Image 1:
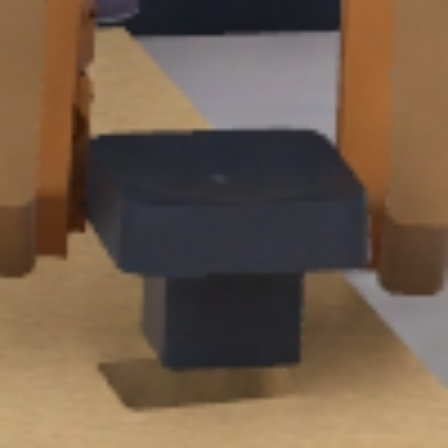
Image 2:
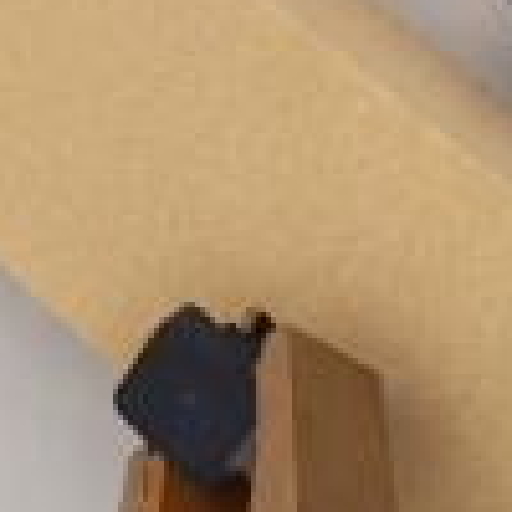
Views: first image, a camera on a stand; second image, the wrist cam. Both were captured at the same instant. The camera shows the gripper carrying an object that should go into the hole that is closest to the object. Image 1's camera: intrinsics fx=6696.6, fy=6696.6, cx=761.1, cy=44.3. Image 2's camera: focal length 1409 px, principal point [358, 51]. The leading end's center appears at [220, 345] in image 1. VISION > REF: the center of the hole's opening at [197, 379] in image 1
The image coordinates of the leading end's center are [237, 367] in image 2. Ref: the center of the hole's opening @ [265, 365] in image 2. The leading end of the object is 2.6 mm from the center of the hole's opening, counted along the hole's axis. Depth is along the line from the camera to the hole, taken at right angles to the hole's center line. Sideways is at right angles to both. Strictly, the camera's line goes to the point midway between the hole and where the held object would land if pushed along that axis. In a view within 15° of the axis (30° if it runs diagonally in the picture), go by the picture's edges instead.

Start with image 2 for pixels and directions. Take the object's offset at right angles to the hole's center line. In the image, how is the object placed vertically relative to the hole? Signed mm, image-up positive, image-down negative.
+2 mm
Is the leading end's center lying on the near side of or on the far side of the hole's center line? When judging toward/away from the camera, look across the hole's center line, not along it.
far side
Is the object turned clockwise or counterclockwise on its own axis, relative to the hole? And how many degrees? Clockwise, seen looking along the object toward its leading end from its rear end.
1° clockwise
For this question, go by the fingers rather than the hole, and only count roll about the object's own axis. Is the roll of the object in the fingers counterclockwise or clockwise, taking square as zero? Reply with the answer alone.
counterclockwise
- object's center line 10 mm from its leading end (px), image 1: [225, 190]
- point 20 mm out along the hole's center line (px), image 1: [186, 65]
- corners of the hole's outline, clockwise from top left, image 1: [93, 363], [264, 346], [303, 394], [128, 412]
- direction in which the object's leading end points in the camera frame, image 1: [-0.05, 0.96, 0.27]
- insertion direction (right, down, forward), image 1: [0.01, 0.97, 0.24]
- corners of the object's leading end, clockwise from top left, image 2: [228, 318], [282, 367], [246, 417], [194, 368]
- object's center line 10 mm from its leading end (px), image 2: [192, 399]
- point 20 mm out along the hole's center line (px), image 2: [185, 429]
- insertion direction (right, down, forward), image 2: [0.36, -0.14, 0.92]
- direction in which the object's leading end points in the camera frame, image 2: [0.43, -0.15, 0.89]
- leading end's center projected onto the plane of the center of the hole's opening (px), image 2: [247, 360]
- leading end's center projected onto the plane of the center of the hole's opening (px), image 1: [221, 386]
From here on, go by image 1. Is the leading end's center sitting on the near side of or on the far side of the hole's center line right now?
near side
